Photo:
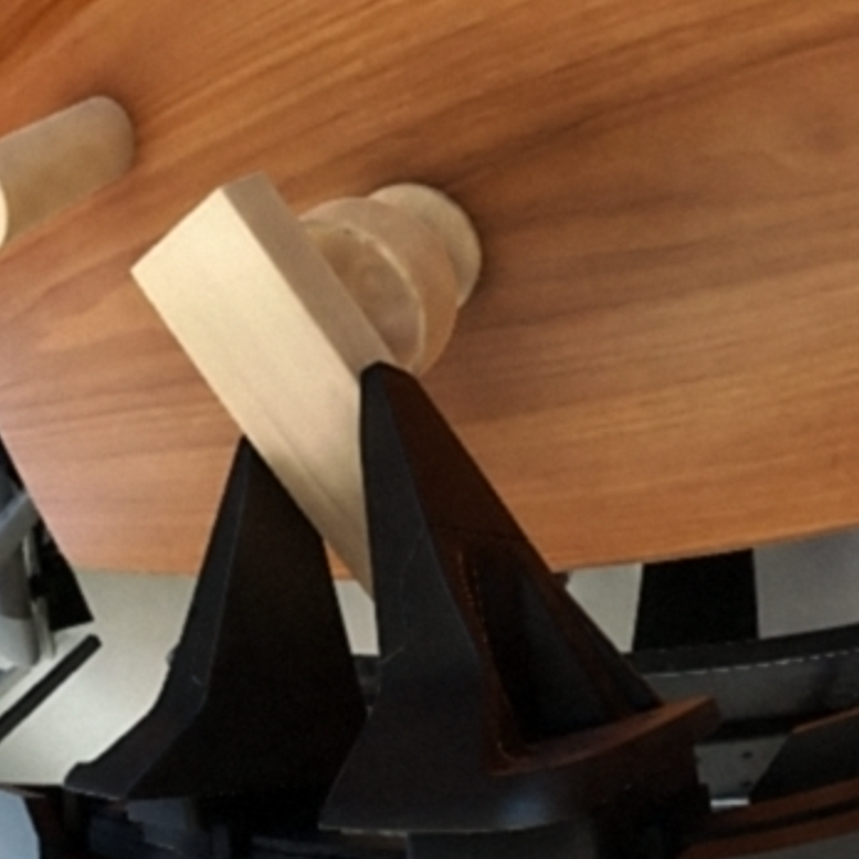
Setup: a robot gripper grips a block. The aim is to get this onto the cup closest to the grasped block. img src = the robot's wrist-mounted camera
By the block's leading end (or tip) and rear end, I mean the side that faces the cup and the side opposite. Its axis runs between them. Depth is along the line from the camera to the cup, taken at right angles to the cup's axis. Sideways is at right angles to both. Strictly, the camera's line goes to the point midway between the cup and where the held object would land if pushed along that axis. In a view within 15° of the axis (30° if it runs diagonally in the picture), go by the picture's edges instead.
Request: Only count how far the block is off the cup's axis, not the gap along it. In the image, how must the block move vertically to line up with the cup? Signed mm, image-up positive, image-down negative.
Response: +14.4 mm

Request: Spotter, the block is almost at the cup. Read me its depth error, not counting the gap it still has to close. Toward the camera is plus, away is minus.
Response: +4.0 mm
